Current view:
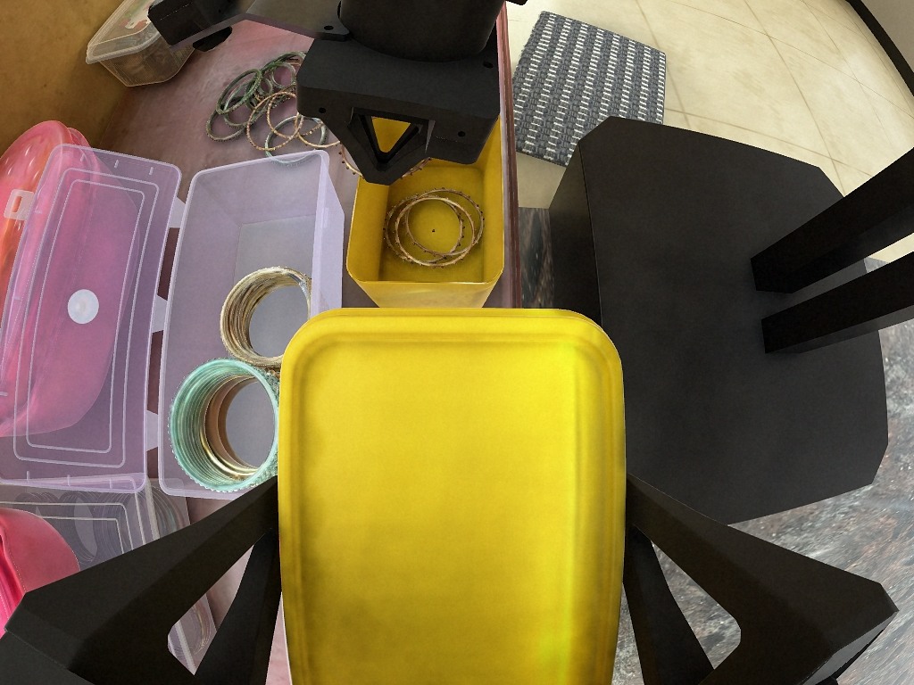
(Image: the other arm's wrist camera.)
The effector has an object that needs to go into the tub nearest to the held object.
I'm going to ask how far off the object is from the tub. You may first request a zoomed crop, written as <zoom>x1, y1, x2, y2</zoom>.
<zoom>190, 40, 540, 390</zoom>
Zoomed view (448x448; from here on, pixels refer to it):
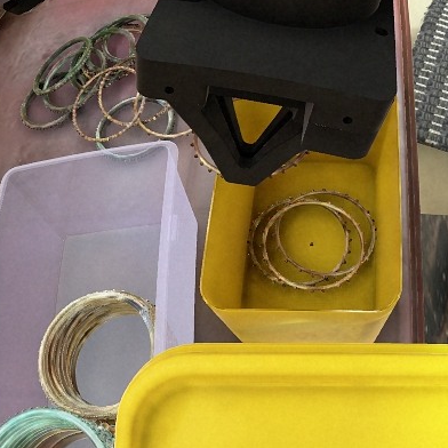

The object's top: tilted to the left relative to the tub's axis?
No

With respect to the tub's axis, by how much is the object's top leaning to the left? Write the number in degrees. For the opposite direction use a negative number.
-3

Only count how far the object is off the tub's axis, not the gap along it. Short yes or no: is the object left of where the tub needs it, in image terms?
Yes

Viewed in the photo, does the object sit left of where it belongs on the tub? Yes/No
Yes

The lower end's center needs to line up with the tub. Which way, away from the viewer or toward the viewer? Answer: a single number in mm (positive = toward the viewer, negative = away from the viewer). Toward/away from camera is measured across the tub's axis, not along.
27.4

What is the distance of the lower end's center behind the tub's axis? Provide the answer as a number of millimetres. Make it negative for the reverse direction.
27.4

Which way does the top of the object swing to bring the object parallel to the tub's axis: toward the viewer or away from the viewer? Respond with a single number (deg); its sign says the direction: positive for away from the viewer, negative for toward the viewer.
-5

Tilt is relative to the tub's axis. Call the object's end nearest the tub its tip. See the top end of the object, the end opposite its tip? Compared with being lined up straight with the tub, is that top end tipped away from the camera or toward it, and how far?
Away from the camera, 5 degrees.
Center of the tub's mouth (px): [306, 180]
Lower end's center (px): [253, 135]
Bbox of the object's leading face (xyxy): [191, 94, 315, 182]
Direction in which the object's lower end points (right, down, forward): [-0.07, 0.29, 0.95]
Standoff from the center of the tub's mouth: 4.0 mm
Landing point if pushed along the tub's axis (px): [254, 140]
